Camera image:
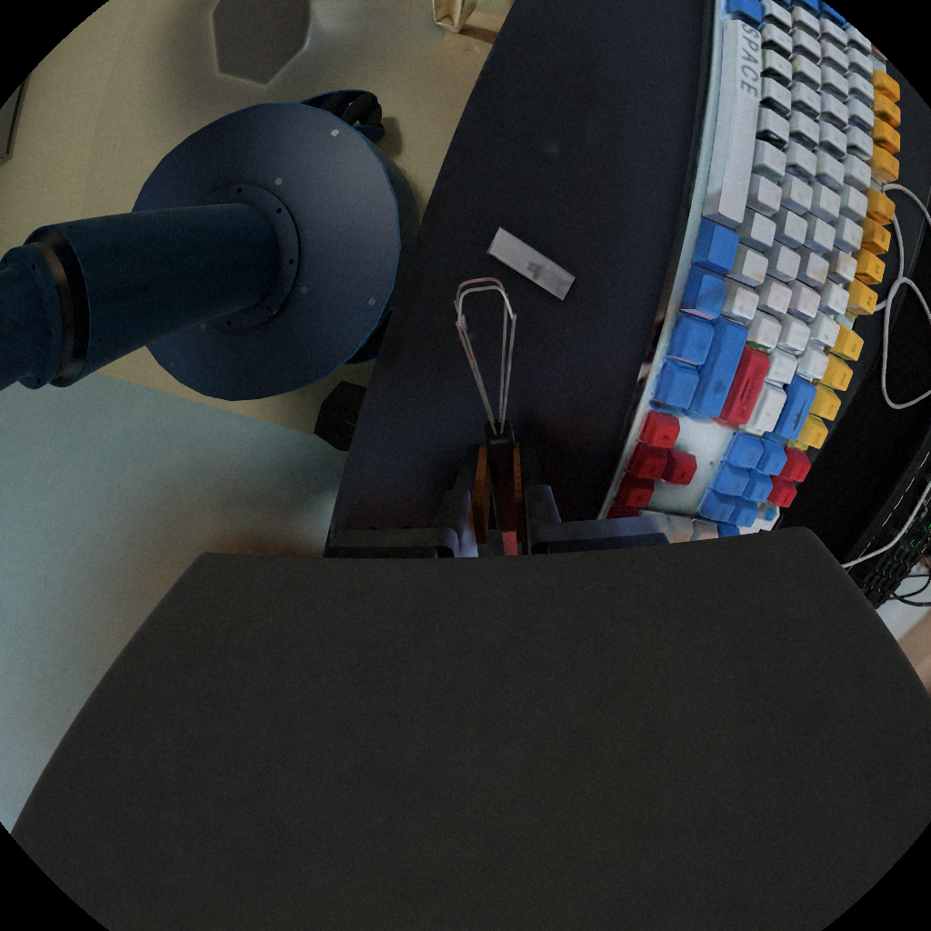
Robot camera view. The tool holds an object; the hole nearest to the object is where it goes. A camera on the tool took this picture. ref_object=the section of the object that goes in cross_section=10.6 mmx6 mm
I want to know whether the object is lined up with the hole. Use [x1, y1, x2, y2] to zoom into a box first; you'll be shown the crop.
[460, 490, 560, 590]
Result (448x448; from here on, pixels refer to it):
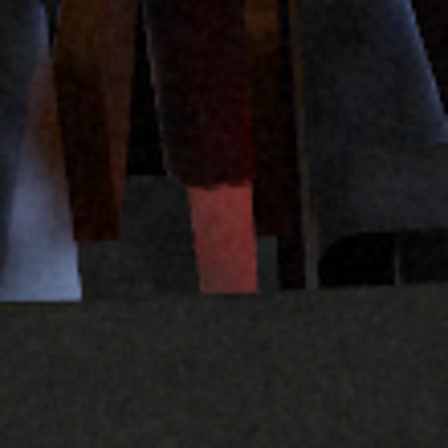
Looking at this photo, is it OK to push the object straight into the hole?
Not yet. Swing the object's rear end 12° to the right and 4° away from the viewer, pivoting on its leading end. Twist it 5° clockwise, as seen from its rear end. Move the object 2.6 mm to the left and 2.6 mm toward the viewer. Then guide it straight in.
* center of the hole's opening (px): [194, 307]
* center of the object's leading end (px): [226, 283]
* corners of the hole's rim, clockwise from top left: [154, 253], [232, 258], [235, 362], [154, 357]
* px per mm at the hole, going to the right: 9.1
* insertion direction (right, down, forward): [-0.07, 0.69, 0.72]
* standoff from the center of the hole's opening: 2.4 mm
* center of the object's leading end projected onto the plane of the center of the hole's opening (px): [223, 294]
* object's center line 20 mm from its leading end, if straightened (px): [258, 179]
